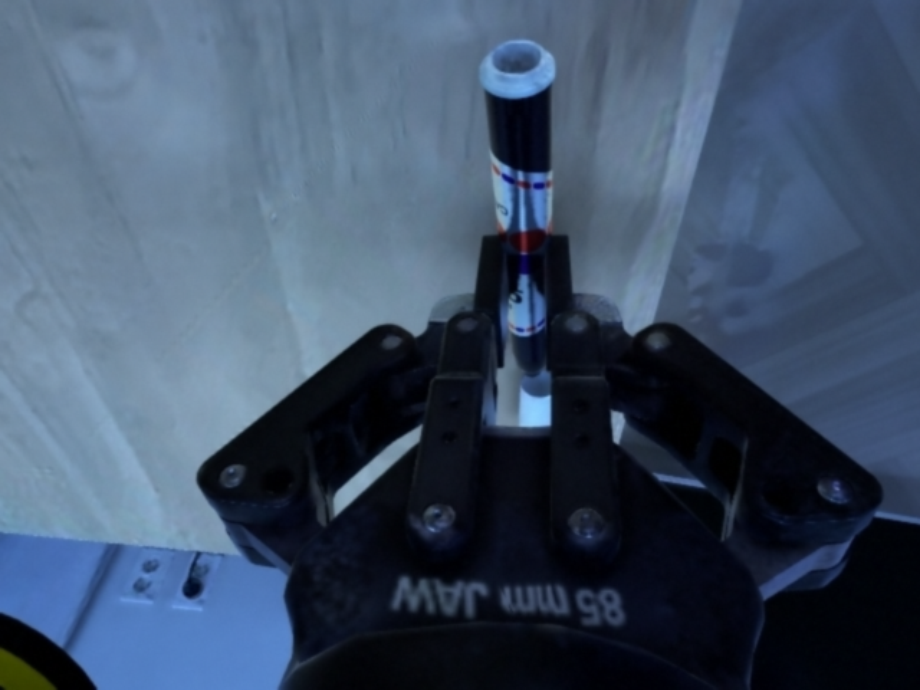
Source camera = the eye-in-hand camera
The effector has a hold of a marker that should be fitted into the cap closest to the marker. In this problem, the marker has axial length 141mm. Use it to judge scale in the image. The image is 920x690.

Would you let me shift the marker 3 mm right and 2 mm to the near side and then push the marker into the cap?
Not yet. Tilt the marker's rear end 3° right and 14° to the far side, pivoting on its leading end. Then make that move, and slide it straight in.
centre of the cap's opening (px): [538, 383]
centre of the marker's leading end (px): [532, 375]
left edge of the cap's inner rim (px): [521, 382]
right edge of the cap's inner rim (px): [556, 385]
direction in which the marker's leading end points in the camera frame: [0.12, 0.52, 0.85]
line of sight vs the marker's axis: 29°
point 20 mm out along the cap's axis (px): [541, 347]
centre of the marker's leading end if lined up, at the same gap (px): [539, 380]
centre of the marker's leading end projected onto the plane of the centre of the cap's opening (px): [532, 378]
